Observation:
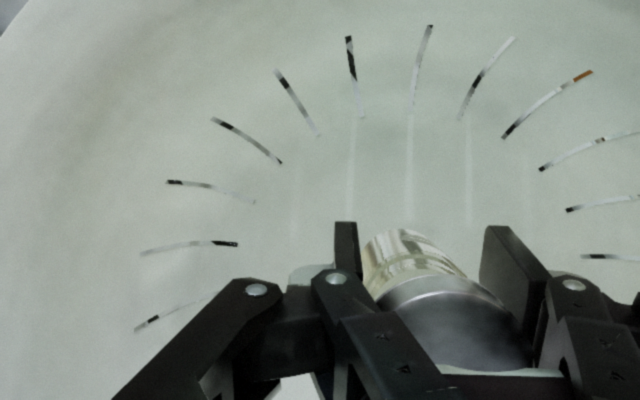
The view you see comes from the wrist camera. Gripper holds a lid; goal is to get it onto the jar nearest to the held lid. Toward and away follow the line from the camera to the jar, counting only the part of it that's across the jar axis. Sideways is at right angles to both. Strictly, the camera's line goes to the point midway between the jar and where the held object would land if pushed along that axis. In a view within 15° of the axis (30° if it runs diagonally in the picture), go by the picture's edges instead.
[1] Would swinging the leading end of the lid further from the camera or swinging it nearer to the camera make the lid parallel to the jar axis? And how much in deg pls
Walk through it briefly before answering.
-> If it were straight, the lid would be seen about 21° from end-on
It's seen about 28° from end-on
Its rear end leans 28 - 21 = 7° further from the camera, so its leading end points nearer to the camera
So: further, 7°
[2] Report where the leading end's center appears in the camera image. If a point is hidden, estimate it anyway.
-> (435, 351)
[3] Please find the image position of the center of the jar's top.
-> (421, 321)
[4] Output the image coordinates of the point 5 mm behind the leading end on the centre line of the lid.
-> (439, 359)
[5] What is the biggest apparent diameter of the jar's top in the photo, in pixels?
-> 118 px
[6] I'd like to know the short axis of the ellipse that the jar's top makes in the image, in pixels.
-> 113 px
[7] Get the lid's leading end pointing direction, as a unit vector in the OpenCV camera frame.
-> [-0.01, -0.16, 0.99]
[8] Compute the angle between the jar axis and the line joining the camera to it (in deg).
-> 18°
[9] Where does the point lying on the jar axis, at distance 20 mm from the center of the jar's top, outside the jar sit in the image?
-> (430, 340)
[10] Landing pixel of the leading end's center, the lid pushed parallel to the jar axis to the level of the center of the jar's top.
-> (421, 319)
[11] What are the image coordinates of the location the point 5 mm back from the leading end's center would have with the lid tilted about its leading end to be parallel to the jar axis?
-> (437, 357)
